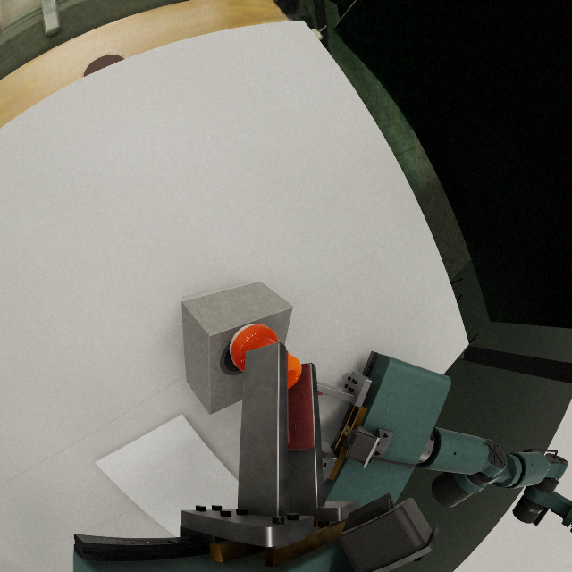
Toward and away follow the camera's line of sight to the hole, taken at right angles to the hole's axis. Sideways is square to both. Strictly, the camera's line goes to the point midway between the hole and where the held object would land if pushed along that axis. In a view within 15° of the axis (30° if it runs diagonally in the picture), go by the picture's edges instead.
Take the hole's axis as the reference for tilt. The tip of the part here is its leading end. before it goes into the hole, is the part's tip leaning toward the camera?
no
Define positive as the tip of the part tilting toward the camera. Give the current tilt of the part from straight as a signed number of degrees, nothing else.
-11
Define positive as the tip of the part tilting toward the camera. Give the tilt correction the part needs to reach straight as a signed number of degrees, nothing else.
11
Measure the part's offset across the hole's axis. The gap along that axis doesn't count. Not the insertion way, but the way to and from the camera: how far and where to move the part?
11.0 mm farther from the camera
